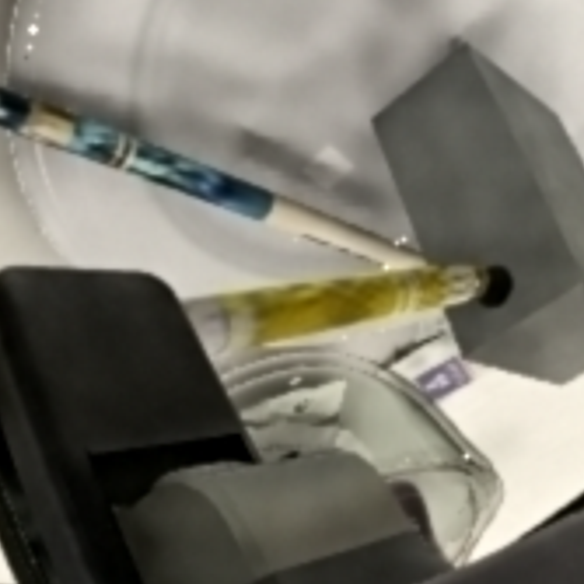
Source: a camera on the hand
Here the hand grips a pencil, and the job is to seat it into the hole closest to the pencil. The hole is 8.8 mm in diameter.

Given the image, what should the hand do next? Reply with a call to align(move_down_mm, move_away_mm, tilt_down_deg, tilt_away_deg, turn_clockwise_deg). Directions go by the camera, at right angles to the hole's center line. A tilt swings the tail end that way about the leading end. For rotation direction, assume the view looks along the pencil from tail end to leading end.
align(-0.1, 0.3, -14, 13, 0)
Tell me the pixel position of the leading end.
(474, 278)
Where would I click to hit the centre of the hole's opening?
(493, 286)
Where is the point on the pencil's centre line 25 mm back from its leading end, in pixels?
(408, 290)
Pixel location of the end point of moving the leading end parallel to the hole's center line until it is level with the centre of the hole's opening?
(494, 287)
